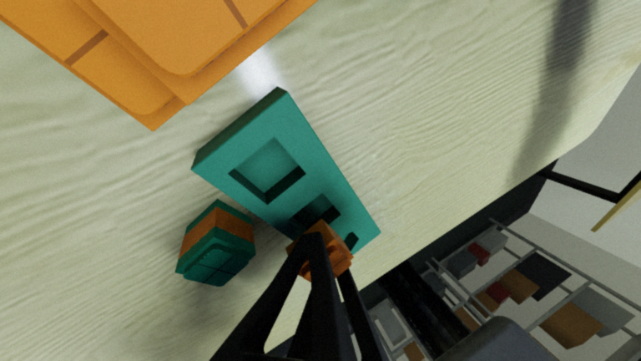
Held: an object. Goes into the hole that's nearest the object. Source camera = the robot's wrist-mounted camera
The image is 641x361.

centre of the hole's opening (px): (316, 217)
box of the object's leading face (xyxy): [285, 218, 341, 263]
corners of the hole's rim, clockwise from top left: (287, 220), (322, 192), (341, 214), (310, 238)
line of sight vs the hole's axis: 47°
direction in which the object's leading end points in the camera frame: [-0.40, -0.49, 0.78]
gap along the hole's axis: 15.8 mm
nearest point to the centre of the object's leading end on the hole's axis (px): (323, 231)
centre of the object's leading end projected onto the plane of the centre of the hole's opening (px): (308, 227)
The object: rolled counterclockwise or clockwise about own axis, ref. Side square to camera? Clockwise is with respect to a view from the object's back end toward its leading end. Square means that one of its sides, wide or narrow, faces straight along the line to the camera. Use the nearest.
counterclockwise
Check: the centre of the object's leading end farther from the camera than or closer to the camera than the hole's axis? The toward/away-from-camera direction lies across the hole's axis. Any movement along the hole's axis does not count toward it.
farther
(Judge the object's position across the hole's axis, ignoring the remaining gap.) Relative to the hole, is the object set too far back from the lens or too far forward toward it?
Too far back from the lens, 6.0 mm.
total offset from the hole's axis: 11.0 mm
